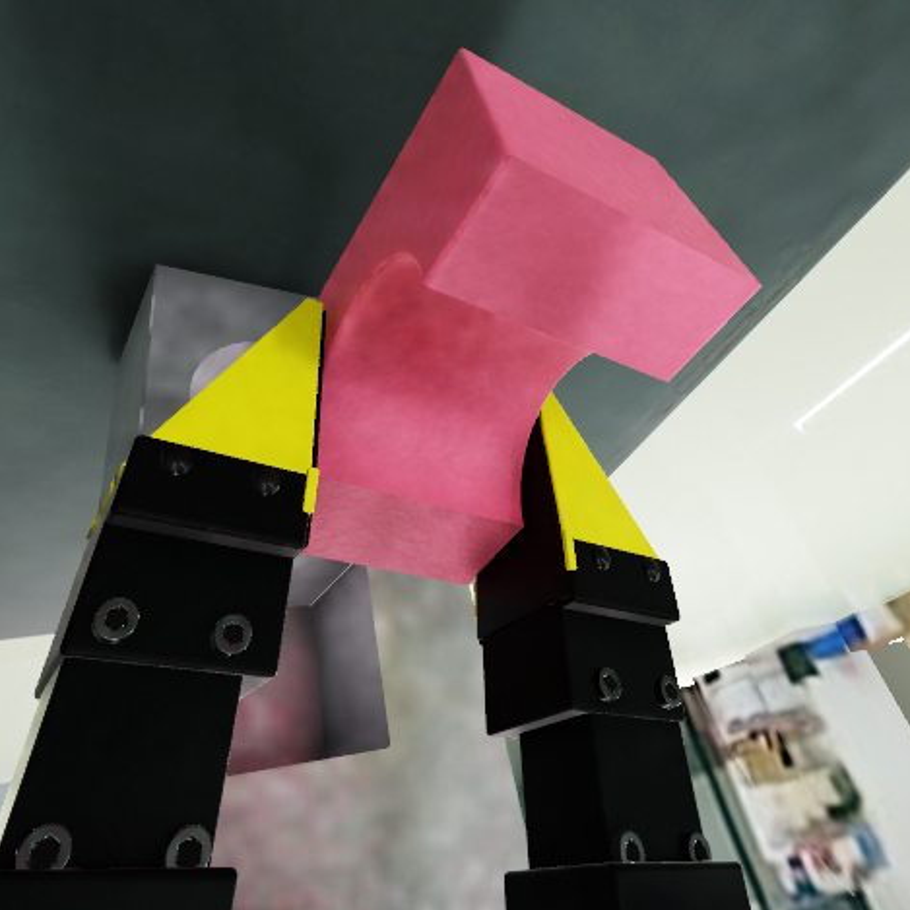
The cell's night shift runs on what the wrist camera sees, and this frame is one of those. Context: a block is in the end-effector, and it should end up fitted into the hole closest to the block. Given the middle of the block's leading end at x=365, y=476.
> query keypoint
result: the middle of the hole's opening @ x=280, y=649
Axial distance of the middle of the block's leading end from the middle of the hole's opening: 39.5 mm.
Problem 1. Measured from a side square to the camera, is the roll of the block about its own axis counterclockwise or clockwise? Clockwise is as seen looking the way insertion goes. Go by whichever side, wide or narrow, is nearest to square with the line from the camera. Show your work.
Across its leading end, its midline runs from x=261, y=450 to x=457, y=499
Square to the camera, that would run from x=281, y=412 to x=451, y=542
So it's rolled about 30° counterclockwise
Final answer: Counterclockwise
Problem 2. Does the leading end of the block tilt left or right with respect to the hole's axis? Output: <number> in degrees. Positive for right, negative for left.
0
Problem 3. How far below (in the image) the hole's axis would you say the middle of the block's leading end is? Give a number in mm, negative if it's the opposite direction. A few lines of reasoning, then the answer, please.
Leading end at x=365, y=476, hole at x=280, y=649
Gap along the axis ≈ 39.5 mm
Pushed straight in, it lands at x=292, y=561
Its miss has a component of 88.3 px toward the top of the picture
Scale that way ≈ 4.64 px/mm
Offset = 88.3 / 4.64 = 19.0 mm
Final answer: -19.0
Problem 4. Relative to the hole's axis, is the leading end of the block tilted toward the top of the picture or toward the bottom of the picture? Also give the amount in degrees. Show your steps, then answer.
Leading end at x=365, y=476
50 mm back along its center line: x=501, y=293
If it were straight, that would be at x=503, y=317
The difference has a component of 25.7 px toward the top of the picture
At about 4.16 px/mm, that's 25.7 / 4.16 = 6.2 mm
Its rear end leans asin(6.2 / 50) = 7° that way, so its leading end points toward the bottom of the picture
Final answer: Down, 7°
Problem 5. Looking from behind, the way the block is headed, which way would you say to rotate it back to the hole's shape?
Counterclockwise.
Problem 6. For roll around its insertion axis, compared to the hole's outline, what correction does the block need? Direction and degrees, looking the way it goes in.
Counterclockwise 10°
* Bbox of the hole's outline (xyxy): [158, 552, 391, 788]
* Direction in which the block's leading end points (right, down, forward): [-0.51, 0.73, 0.46]
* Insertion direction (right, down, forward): [-0.51, 0.65, 0.56]
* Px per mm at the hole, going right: 4.6
